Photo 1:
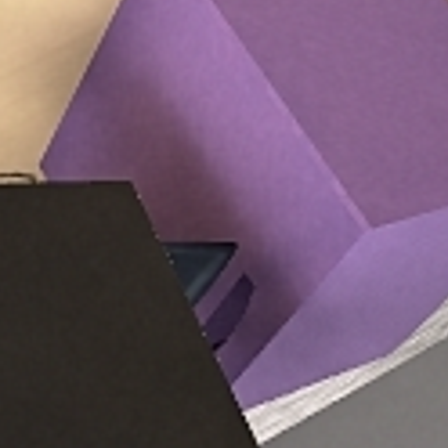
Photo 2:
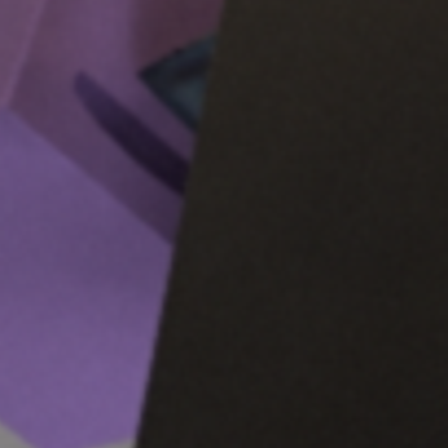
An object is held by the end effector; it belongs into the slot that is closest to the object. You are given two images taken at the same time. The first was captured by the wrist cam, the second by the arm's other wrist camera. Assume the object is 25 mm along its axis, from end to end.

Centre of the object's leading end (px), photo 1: (206, 286)
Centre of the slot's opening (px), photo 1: (218, 328)
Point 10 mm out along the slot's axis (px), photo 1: (149, 350)
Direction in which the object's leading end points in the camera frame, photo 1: [0.87, 0.00, 0.49]
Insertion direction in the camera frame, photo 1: [0.79, -0.22, 0.57]
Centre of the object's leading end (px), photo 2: (197, 131)
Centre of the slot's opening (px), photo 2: (147, 149)
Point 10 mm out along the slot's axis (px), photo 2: (239, 117)
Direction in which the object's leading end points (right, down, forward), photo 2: [-0.80, 0.48, 0.35]
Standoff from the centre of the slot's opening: 1.2 mm
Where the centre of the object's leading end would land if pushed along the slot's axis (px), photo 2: (186, 135)
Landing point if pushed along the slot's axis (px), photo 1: (214, 283)

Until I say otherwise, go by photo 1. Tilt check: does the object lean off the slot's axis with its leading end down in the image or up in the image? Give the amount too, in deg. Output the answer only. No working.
14° down

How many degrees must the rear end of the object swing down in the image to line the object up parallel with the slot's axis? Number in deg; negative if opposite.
14

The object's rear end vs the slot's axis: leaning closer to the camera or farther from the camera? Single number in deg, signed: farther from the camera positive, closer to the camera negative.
4

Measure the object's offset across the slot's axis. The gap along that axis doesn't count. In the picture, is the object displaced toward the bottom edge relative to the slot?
No

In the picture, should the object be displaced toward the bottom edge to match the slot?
Yes

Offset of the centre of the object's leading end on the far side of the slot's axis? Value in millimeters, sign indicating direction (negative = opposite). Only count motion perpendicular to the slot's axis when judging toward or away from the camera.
-1.8

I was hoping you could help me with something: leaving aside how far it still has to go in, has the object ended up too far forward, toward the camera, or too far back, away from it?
forward

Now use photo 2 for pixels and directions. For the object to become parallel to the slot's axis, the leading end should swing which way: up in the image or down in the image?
Up

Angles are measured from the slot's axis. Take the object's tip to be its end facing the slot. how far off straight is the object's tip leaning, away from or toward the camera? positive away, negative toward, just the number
-12°

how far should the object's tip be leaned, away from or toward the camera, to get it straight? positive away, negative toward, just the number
+12°
